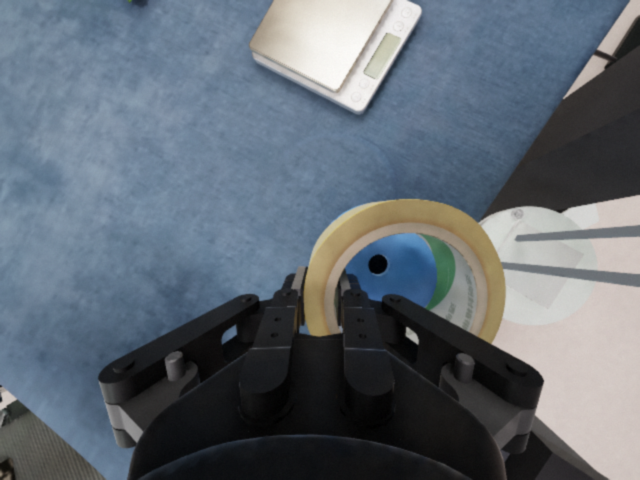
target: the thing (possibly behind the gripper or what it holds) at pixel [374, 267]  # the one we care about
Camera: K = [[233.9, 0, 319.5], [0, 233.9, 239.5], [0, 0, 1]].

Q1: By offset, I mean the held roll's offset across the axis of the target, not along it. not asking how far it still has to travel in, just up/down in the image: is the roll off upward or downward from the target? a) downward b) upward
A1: a

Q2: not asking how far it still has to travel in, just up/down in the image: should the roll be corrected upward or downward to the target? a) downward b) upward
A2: b

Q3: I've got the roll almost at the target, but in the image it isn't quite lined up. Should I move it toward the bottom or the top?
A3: top

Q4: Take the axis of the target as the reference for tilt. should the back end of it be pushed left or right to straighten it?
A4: left

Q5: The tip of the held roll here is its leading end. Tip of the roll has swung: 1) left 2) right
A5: 1

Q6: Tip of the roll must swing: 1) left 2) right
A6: 2

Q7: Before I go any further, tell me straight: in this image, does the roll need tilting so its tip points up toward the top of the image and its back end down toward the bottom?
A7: No

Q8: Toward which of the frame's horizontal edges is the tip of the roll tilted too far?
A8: Toward the top edge

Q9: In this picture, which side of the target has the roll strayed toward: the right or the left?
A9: It has strayed toward the right.

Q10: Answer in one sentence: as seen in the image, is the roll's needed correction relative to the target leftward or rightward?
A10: Its needed correction is leftward.

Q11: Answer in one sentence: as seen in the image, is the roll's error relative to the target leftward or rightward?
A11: Its error is rightward.
